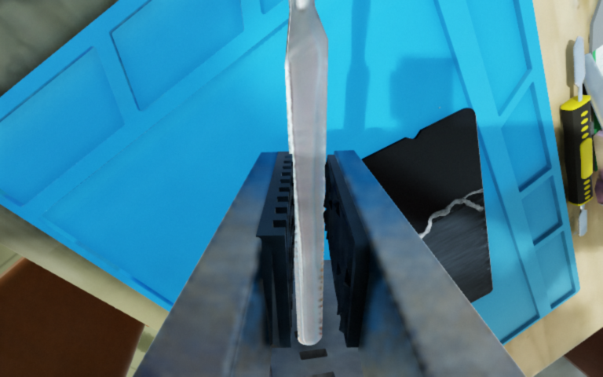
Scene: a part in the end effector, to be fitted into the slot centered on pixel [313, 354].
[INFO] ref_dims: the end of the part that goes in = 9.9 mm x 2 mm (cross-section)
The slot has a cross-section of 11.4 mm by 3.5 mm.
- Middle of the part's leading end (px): [309, 343]
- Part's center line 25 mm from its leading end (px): [308, 300]
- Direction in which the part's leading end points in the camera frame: [0.02, 0.90, 0.44]
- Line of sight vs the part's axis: 33°
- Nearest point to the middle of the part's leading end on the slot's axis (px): [314, 351]
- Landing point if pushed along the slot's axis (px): [308, 346]

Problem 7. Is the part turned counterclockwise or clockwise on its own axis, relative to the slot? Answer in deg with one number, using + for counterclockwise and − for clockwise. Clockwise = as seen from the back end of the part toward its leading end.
-11

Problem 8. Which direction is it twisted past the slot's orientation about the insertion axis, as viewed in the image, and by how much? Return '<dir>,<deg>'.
clockwise,11

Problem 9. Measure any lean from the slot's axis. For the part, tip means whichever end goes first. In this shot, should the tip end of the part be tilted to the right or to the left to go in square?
It should be tilted to the left.

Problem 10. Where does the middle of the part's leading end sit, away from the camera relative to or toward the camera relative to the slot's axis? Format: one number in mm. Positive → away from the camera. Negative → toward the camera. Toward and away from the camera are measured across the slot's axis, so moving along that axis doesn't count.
3

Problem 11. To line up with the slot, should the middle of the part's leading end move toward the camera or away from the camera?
Toward

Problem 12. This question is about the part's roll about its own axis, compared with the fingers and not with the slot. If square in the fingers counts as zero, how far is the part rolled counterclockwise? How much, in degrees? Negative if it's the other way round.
2

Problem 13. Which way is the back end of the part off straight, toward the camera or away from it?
Toward the camera, by 8°.

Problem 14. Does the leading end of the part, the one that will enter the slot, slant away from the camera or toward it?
away
